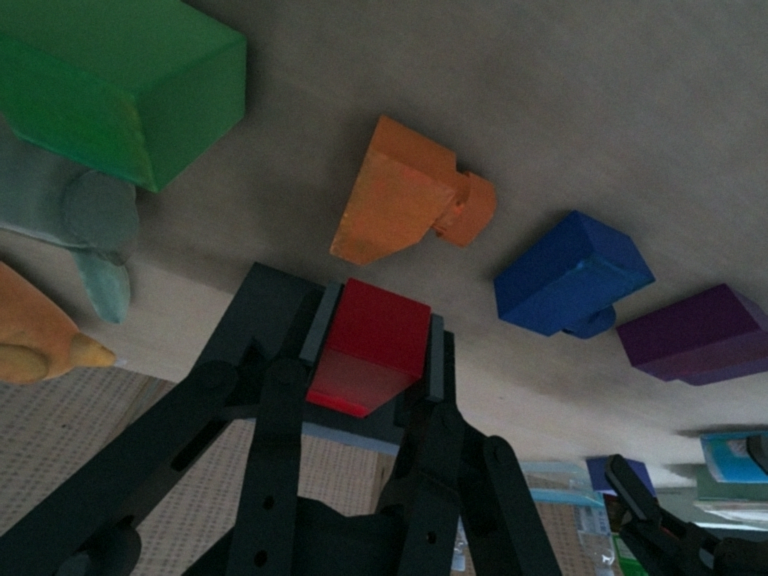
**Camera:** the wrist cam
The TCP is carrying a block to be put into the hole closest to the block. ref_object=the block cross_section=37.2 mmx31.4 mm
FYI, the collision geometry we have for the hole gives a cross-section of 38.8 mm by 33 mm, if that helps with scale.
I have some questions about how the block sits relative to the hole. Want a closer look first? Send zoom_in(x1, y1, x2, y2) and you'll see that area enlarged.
zoom_in(270, 260, 460, 450)
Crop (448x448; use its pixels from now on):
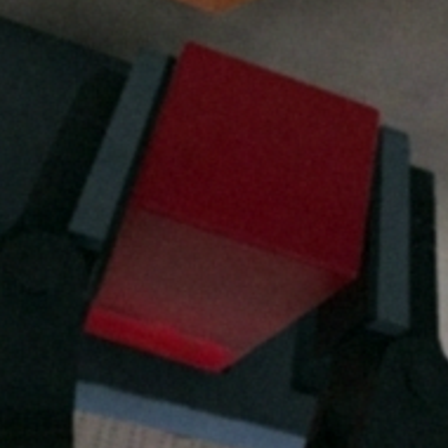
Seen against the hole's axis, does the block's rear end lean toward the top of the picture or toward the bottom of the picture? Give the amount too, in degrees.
2.6 deg down
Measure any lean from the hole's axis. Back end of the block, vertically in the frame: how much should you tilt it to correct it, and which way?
2.6°, up
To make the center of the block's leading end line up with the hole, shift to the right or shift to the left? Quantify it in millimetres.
2.2 mm right
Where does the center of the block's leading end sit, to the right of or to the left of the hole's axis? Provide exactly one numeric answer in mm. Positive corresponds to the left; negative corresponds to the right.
2.2
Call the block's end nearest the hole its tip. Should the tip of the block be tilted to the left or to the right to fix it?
The tip should be tilted to the left.
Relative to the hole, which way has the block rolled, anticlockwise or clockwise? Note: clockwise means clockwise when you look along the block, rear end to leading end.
clockwise
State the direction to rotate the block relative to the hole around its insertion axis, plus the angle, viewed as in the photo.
counterclockwise, 3.1°
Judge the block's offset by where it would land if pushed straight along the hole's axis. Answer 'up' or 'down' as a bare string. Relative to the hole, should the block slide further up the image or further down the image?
up
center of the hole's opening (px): (174, 294)
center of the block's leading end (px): (169, 294)
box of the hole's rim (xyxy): [88, 219, 248, 374]
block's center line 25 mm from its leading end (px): (186, 268)
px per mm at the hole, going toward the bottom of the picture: 3.7
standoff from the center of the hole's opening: 2.5 mm
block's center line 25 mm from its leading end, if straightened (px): (197, 265)
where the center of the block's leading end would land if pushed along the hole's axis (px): (166, 296)
